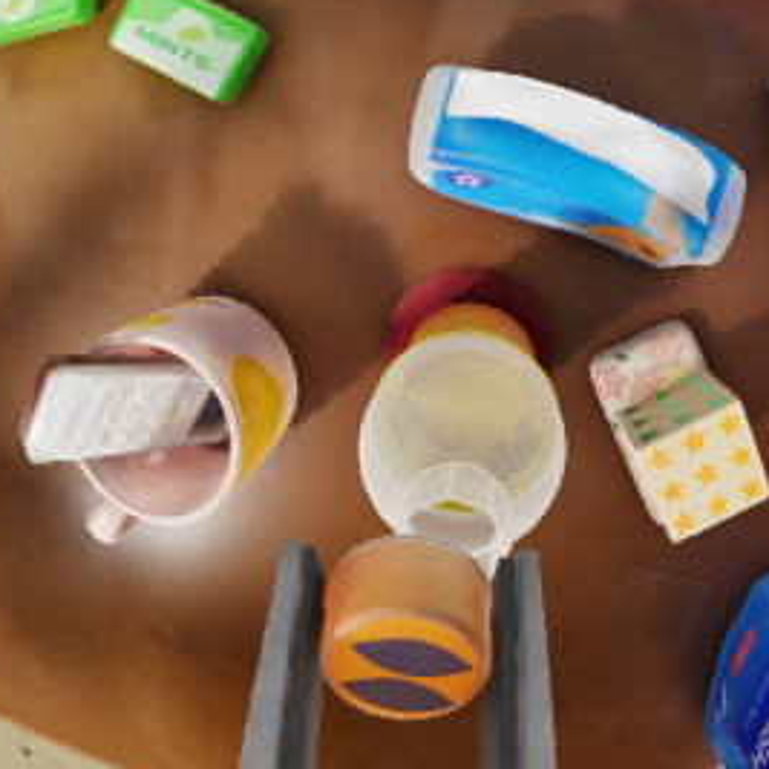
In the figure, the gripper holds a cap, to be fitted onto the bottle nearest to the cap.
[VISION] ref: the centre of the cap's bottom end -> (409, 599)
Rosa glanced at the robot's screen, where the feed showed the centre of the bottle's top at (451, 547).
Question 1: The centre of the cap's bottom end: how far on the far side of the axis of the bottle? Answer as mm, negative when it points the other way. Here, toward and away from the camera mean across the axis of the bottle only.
-1

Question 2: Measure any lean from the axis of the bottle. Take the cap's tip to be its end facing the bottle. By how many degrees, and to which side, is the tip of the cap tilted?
5.1° to the left

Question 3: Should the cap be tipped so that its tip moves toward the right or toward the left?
Its tip should move toward the right.

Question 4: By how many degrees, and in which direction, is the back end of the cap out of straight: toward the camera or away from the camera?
5.6°, away from the camera

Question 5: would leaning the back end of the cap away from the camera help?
no

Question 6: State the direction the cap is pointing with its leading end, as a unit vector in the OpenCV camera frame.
[0.07, -0.41, 0.91]

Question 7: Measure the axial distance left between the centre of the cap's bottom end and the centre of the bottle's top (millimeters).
26 mm

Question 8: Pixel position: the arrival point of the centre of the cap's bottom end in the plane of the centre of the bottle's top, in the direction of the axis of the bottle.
(421, 537)
